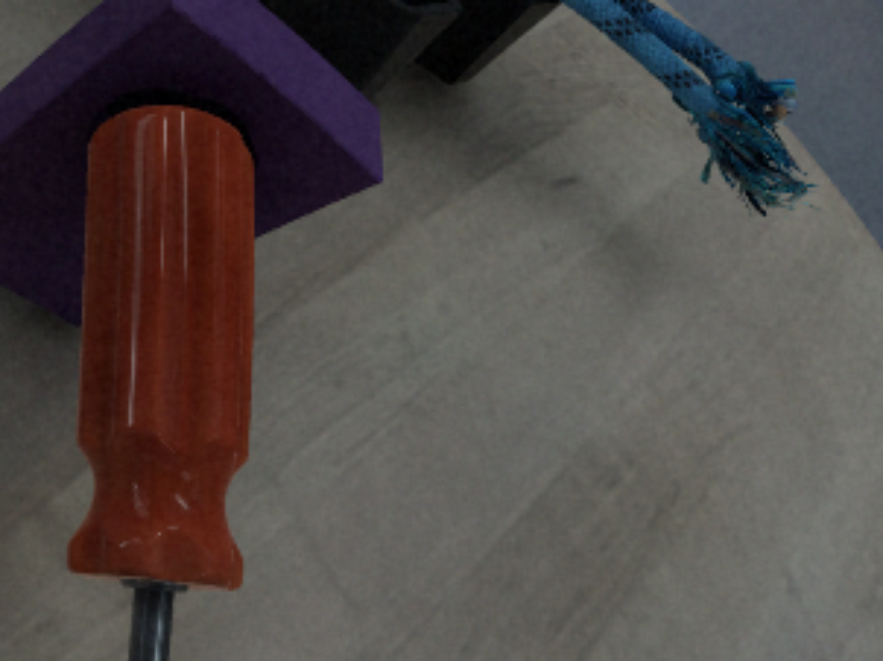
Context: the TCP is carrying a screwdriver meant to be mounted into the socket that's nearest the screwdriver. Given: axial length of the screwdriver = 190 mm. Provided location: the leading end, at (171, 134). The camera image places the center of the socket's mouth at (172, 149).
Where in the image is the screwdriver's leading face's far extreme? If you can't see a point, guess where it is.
(165, 166)
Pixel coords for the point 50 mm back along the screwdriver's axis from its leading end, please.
(165, 381)
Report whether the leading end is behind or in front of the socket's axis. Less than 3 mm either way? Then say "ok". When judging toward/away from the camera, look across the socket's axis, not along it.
In front
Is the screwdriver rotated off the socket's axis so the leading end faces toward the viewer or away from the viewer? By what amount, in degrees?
Toward, 16°
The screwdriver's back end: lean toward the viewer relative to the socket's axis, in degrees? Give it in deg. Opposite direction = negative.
-16
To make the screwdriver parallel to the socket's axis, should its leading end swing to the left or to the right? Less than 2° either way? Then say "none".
Right
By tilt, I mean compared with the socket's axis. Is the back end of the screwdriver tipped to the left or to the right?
right
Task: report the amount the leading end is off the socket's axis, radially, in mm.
8 mm
